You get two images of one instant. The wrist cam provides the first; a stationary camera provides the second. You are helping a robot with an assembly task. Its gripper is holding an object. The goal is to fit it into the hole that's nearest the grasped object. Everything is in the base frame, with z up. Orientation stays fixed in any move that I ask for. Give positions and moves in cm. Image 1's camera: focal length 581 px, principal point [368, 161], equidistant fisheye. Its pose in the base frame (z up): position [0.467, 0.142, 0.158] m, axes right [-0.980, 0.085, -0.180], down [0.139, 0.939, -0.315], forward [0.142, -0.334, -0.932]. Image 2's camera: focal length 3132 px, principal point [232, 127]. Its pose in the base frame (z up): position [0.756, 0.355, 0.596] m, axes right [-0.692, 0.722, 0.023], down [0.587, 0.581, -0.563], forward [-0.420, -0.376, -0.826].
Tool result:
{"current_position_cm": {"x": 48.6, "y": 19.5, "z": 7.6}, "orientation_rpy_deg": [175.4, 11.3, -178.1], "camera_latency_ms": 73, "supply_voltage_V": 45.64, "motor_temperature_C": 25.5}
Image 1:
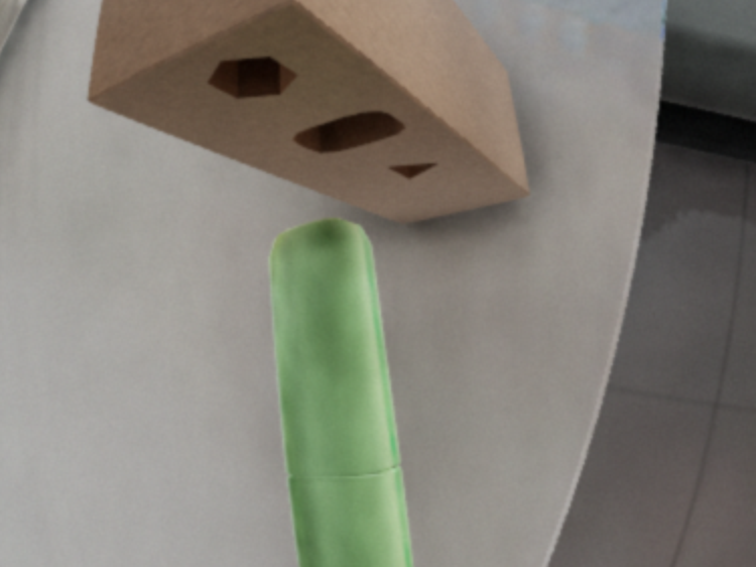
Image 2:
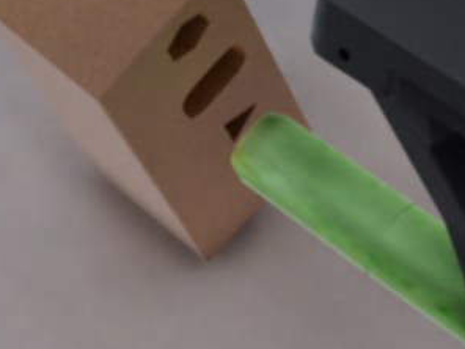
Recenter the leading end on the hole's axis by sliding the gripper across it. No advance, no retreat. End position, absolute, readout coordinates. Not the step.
{"x": 48.0, "y": 19.5, "z": 7.4}
